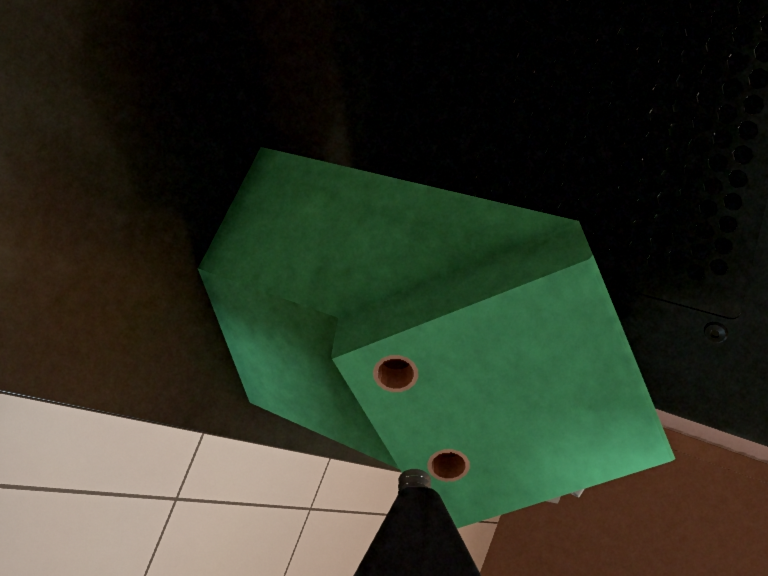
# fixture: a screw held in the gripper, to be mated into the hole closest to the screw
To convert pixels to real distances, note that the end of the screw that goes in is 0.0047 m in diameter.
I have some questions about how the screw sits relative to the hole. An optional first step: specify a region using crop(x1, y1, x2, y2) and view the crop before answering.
crop(300, 300, 520, 520)
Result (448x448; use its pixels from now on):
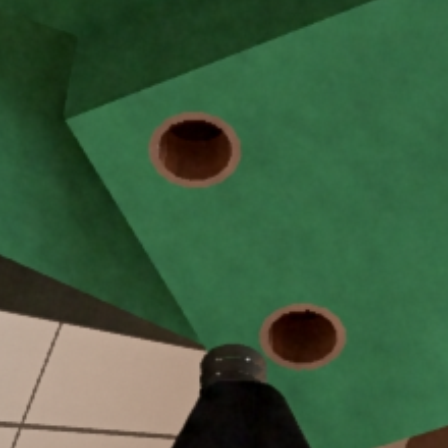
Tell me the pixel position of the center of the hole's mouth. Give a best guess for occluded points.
[194, 150]
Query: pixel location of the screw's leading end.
[233, 361]
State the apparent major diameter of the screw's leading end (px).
67 px
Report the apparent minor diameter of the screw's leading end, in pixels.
48 px
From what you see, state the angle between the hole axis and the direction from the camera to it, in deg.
35°
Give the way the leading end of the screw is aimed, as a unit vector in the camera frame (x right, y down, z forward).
[0.04, -0.54, 0.84]
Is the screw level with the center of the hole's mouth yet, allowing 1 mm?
No
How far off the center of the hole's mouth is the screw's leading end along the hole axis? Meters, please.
0.029 m
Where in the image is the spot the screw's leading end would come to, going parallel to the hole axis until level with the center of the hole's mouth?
[236, 131]
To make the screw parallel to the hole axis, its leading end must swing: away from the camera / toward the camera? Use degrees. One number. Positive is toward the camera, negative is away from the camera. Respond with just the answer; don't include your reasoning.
-4
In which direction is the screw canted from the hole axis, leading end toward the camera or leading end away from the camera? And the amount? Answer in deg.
Toward, 4°
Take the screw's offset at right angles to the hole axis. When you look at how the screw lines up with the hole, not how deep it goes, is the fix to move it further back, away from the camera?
Yes
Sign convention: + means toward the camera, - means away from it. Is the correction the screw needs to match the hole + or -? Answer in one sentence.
The correction is -.
